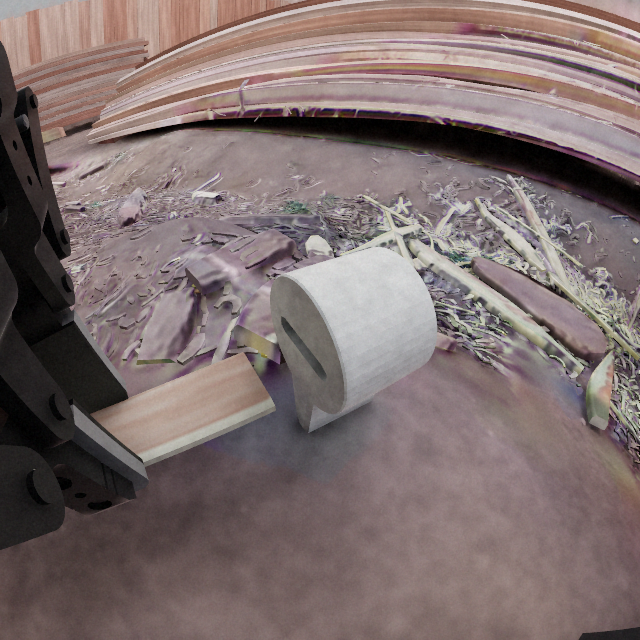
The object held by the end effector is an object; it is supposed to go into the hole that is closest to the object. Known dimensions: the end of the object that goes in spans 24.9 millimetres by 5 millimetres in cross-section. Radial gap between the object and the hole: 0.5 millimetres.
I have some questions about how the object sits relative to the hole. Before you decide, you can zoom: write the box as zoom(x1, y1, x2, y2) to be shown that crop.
zoom(100, 240, 410, 550)
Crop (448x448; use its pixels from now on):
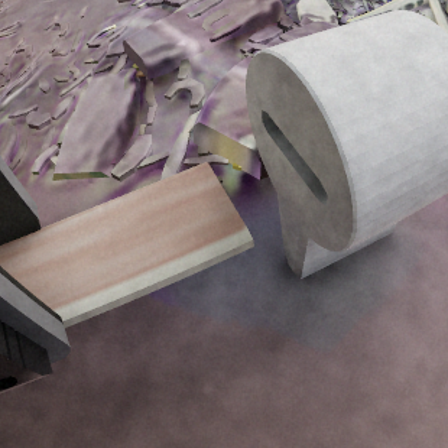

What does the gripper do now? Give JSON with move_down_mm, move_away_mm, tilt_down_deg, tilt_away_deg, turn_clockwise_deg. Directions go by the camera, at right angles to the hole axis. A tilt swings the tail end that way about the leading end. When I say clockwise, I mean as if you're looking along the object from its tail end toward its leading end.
{"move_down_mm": -3.9, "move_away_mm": -17.3, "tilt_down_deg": 0, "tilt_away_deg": -1, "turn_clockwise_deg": 1}
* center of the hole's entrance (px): (291, 155)
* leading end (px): (228, 201)
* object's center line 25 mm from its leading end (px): (126, 245)
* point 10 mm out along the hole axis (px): (246, 174)
